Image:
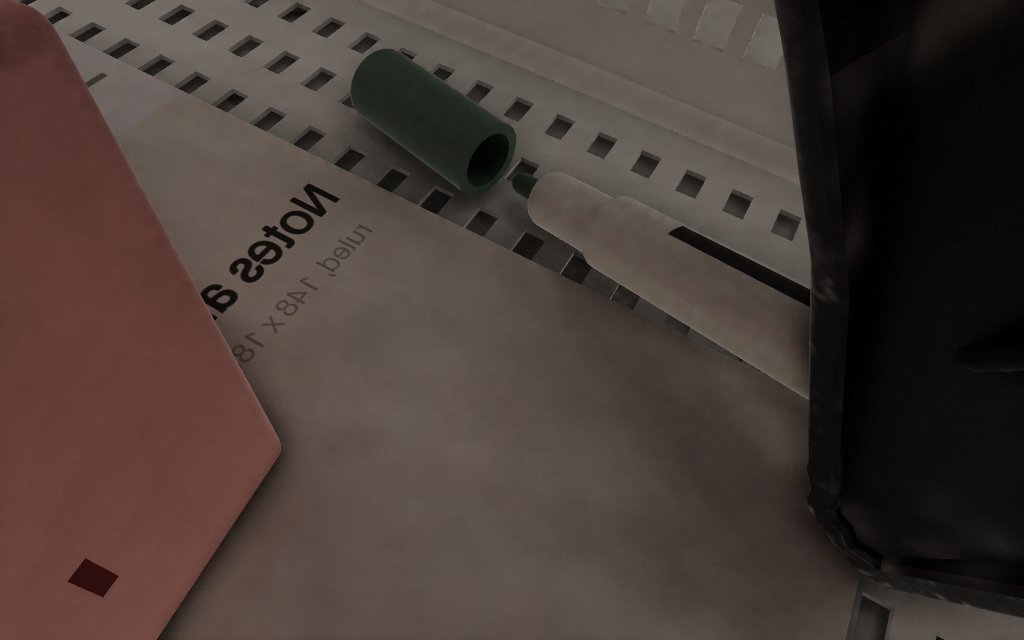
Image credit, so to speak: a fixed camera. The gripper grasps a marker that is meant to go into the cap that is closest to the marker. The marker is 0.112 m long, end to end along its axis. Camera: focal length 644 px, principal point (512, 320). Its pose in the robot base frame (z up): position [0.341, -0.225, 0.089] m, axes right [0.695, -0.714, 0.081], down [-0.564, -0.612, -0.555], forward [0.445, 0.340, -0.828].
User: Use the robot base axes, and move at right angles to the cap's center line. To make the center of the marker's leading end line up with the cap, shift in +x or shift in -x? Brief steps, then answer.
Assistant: Move down in the image ≈ 0.0 mm, along [-0.77, -0.03, -0.64]
Move away from the camera ≈ -6.5 mm, along [0.64, -0.03, -0.77]
x: 0.0 × -0.77 + -6.5 × 0.64 = -4.2 mm
=> -x
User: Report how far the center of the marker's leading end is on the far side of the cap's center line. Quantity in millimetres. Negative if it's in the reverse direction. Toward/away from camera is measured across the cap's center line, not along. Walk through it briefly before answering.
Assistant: Leading end at (517, 180), cap at (488, 160)
Gap along the axis ≈ 3.2 mm
Pushed straight in, it lands at (504, 171)
Its miss has a component of 19.4 px away from the camera
Scale that way ≈ 2.97 px/mm
Offset = 19.4 / 2.97 = 6.5 mm
=> 6.5
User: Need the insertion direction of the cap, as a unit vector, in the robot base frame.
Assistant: [0.00, 1.00, -0.04]
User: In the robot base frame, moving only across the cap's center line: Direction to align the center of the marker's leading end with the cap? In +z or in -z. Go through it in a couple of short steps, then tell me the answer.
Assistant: Move down in the image ≈ 0.0 mm, along [-0.77, -0.03, -0.64]
Move away from the camera ≈ -6.5 mm, along [0.64, -0.03, -0.77]
z: 0.0 × -0.64 + -6.5 × -0.77 = 5.0 mm
=> +z
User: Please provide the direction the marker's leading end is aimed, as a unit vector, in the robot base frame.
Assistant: [0.10, 0.95, -0.29]
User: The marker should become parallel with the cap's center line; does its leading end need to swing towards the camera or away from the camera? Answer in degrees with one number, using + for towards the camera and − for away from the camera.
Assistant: 15
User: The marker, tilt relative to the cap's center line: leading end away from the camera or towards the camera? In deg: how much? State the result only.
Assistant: 15 deg away
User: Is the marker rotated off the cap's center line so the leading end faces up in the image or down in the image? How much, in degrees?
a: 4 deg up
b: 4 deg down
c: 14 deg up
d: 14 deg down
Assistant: b
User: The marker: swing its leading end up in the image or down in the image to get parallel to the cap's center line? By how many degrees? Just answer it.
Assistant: 4 deg up
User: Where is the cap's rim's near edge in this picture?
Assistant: (474, 150)
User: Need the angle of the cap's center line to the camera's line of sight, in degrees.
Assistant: 58
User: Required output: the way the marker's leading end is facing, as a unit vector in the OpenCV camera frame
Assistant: [-0.63, -0.48, 0.61]
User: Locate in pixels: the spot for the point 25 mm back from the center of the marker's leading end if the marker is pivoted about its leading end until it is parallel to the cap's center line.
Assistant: (626, 257)
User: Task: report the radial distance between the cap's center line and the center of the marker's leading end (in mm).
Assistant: 6.5
